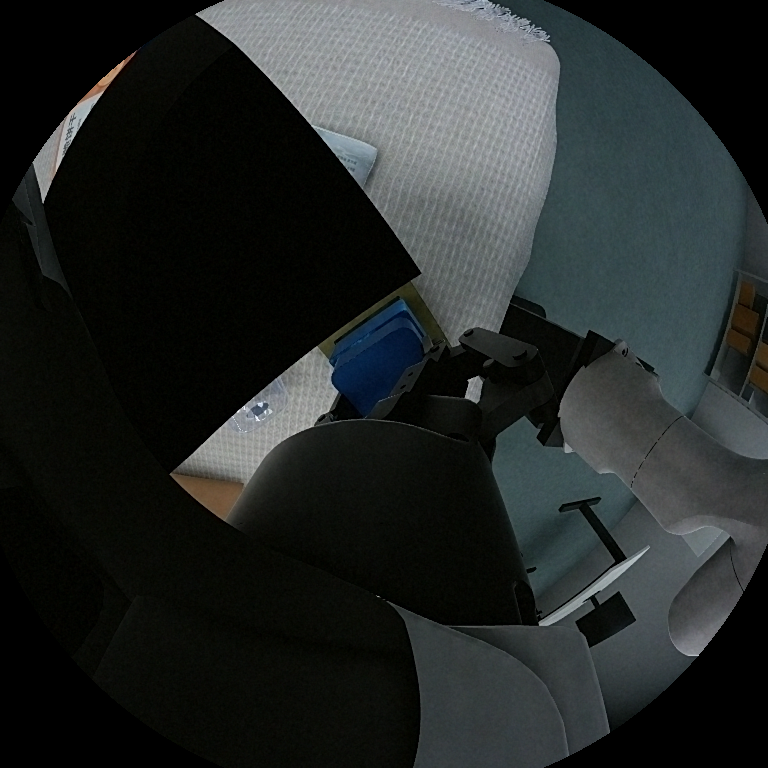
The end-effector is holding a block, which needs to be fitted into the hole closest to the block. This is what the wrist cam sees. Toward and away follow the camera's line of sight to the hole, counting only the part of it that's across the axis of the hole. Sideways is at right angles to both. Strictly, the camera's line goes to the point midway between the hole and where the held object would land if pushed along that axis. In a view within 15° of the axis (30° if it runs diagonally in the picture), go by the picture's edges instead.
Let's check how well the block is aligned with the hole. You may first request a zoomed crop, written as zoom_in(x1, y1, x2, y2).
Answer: zoom_in(280, 260, 450, 430)
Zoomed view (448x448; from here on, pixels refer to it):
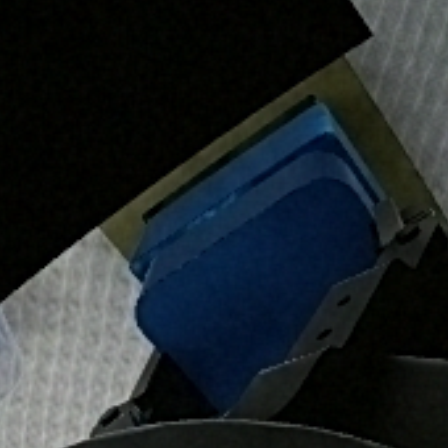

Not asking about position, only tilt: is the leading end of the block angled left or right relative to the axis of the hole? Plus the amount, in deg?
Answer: Right, 8 deg

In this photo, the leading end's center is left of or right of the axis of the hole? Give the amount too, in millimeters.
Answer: Right, 1 mm

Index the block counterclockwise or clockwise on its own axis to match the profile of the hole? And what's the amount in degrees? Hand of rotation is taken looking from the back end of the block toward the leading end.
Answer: Clockwise, 1 deg

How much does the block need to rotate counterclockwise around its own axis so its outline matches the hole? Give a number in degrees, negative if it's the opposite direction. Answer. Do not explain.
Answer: -1

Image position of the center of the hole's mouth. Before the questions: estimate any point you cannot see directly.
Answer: [284, 233]

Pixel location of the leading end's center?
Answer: [292, 244]

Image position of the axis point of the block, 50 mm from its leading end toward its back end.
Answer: [297, 319]

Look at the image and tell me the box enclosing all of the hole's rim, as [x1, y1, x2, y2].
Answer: [139, 92, 416, 358]

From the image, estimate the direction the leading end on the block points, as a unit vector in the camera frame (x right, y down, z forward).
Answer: [0.00, -0.47, 0.88]

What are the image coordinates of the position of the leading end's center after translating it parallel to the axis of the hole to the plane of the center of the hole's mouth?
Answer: [286, 231]

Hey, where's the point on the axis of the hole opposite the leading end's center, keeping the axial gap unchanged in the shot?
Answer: [289, 245]

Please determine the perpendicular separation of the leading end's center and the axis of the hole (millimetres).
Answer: 1 mm
